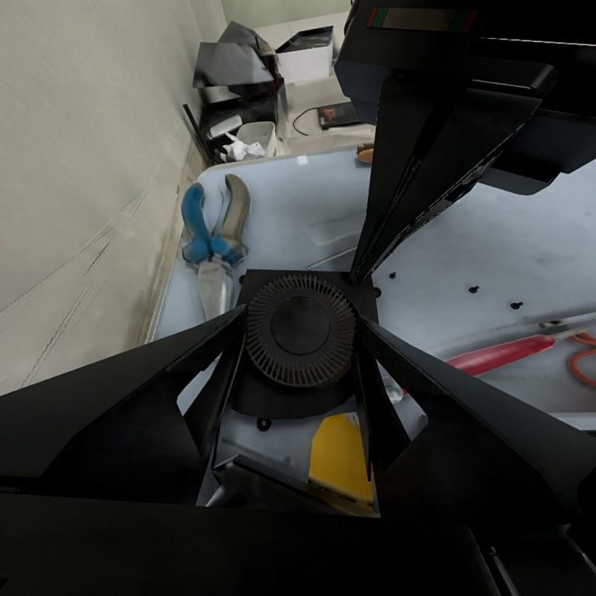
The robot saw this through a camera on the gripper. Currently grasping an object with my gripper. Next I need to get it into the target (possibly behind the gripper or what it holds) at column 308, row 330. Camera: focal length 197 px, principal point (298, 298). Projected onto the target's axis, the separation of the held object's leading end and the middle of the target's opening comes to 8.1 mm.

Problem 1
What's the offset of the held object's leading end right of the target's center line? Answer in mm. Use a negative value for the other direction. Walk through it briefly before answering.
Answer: Lower end at (300, 326), target at (308, 330)
Gap along the axis ≈ 8.1 mm
Pushed straight in, it lands at (301, 330)
Its miss has a component of 7.1 px left
Scale that way ≈ 1.74 px/mm
Offset = 7.1 / 1.74 = 4.1 mm
=> -4.1
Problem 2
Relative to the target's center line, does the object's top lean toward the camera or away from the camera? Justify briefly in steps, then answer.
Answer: Lower end at (300, 326)
10 mm back along its center line: (301, 321)
If it were straight, that would be at (298, 320)
The difference has a component of 1.5 px toward the camera
At about 1.94 px/mm, that's 1.5 / 1.94 = 0.8 mm
Its top leans asin(0.8 / 10) = 5° that way, so its lower end points away from the camera
=> toward
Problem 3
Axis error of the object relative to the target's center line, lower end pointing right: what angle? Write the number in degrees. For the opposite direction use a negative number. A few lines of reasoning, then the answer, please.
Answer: Lower end at (300, 326)
10 mm back along its center line: (301, 321)
If it were straight, that would be at (298, 320)
The difference has a component of 2.9 px right
At about 2.04 px/mm, that's 2.9 / 2.04 = 1.4 mm
Its top leans asin(1.4 / 10) = 8° that way, so its lower end points left
=> -8
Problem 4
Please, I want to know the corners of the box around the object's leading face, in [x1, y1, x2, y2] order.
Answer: [244, 277, 354, 386]
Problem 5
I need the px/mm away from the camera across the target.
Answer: 1.7
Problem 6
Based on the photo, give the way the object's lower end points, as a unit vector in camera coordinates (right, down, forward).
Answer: [-0.05, 0.38, 0.92]
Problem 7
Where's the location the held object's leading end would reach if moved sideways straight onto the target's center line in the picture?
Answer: (307, 325)
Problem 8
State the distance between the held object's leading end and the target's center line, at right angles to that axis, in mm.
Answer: 4.2 mm
